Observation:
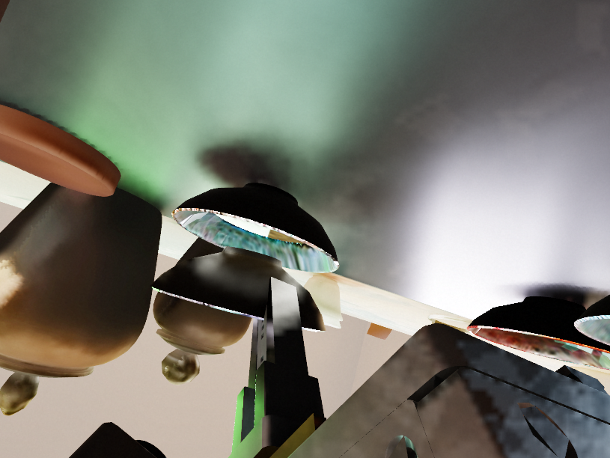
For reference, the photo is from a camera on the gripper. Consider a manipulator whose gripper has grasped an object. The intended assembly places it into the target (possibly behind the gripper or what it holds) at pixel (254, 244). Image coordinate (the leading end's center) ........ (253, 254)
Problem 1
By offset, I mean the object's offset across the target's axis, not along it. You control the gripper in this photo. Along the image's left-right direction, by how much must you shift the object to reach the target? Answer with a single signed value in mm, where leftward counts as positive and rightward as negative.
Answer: +0.8 mm
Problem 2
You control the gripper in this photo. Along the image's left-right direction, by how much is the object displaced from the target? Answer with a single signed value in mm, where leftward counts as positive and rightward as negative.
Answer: -0.8 mm
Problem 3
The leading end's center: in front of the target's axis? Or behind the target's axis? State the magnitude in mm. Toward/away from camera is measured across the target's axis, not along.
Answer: Hard to tell from this view: somewhere between 4.0 mm in front and 7.0 mm behind. I'd look again from closer, or from another side.
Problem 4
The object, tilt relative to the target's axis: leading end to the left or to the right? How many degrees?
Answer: 3.2° left
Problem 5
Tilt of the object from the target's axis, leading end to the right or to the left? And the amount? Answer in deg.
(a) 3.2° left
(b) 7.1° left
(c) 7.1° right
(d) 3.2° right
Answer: a
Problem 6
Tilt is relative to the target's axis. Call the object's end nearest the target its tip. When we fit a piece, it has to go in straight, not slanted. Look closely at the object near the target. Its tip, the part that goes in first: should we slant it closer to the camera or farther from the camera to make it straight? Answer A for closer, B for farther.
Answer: B
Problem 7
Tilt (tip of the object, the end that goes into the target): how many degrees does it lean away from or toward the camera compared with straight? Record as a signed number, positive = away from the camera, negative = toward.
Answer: -3.3°
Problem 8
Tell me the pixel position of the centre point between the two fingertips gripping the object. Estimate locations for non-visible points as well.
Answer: (275, 295)
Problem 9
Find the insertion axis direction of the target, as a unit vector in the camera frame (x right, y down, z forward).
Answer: [0.29, -0.93, 0.23]
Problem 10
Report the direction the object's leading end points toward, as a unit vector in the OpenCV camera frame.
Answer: [0.25, -0.95, 0.17]
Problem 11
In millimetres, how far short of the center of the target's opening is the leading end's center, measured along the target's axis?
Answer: 4.8 mm
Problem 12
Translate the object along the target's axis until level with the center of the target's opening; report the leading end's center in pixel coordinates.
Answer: (256, 245)
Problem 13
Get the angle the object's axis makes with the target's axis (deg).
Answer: 4.6
